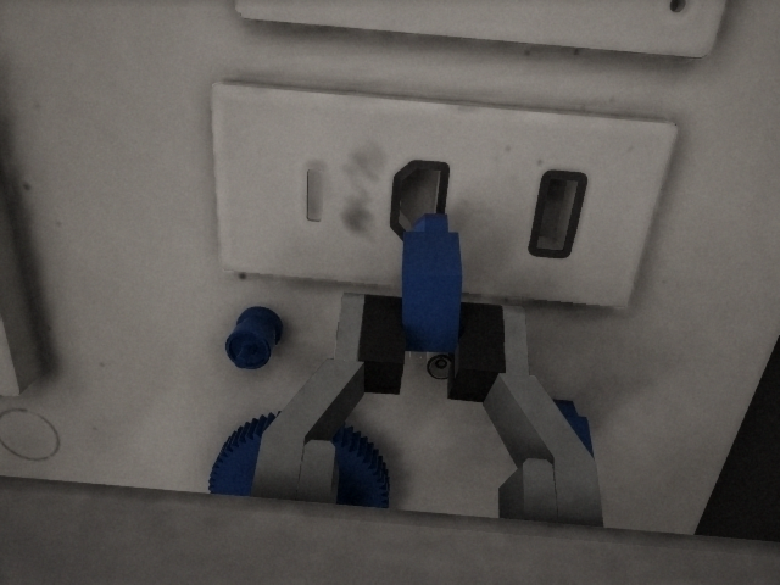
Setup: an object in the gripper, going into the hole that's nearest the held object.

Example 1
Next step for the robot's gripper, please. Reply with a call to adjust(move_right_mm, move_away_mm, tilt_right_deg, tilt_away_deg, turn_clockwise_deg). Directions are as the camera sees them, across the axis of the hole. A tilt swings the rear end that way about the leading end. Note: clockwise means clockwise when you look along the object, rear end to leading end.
adjust(-2.8, -6.2, 0, -13, 0)

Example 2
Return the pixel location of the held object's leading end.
[429, 244]

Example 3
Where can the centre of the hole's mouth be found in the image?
[418, 204]

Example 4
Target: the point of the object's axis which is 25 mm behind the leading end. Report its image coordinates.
[430, 310]

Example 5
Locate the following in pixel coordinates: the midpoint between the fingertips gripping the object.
[430, 306]

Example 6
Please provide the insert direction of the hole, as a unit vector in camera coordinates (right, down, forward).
[0.05, -0.42, 0.90]

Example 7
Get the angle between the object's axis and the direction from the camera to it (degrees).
33.2 degrees

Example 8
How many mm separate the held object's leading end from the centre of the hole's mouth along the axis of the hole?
14 mm

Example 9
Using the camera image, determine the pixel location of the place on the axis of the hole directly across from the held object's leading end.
[418, 220]

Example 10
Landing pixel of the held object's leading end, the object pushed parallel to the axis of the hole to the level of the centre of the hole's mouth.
[429, 226]
